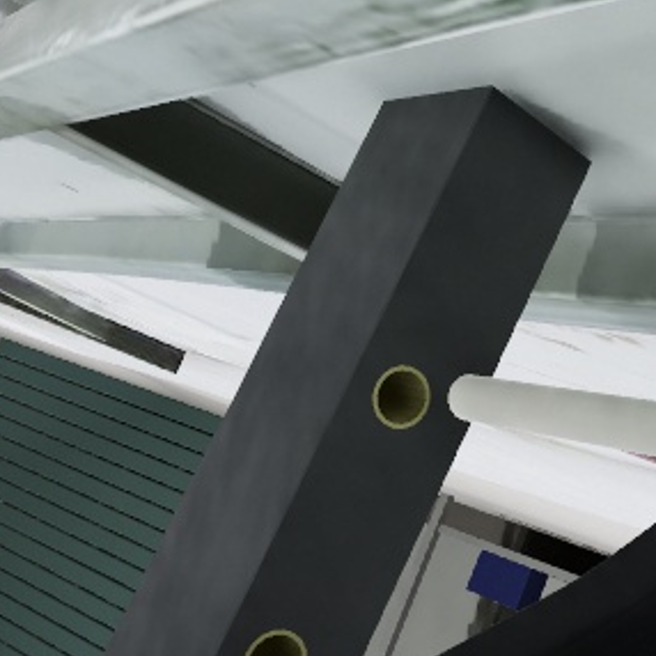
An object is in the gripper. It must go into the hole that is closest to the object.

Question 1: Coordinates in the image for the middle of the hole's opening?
[401, 397]

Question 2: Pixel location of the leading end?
[466, 397]

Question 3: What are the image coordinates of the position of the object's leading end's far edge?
[485, 401]

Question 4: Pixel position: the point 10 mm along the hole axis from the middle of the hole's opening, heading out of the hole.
[429, 404]

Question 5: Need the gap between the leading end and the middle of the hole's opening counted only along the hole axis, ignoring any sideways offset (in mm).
31.4

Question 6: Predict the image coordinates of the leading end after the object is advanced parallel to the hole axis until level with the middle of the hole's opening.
[372, 376]

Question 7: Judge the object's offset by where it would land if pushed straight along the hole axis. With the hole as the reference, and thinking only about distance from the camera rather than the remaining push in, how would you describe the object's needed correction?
Further from the camera

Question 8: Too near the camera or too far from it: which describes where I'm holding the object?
Too near the camera.

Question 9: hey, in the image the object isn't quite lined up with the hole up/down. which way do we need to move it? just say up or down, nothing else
down

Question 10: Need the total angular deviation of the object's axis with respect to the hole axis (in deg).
2
